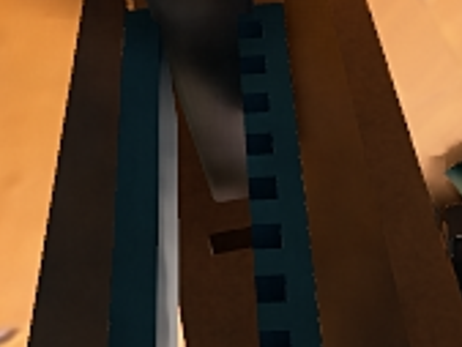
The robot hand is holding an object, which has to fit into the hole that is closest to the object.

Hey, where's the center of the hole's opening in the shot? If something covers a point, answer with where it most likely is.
(246, 237)

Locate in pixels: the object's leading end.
(237, 194)

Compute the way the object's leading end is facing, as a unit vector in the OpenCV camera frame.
[0.16, 0.61, 0.78]

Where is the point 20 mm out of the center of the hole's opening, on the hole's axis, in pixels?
(232, 166)

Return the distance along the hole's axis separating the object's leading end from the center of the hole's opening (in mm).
18.3 mm

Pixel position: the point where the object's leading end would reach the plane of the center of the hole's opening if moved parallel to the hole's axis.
(250, 257)

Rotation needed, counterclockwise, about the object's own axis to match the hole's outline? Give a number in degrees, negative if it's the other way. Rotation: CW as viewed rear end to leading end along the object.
7

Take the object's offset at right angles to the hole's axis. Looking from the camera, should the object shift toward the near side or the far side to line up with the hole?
Far side

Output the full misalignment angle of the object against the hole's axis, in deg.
3 deg
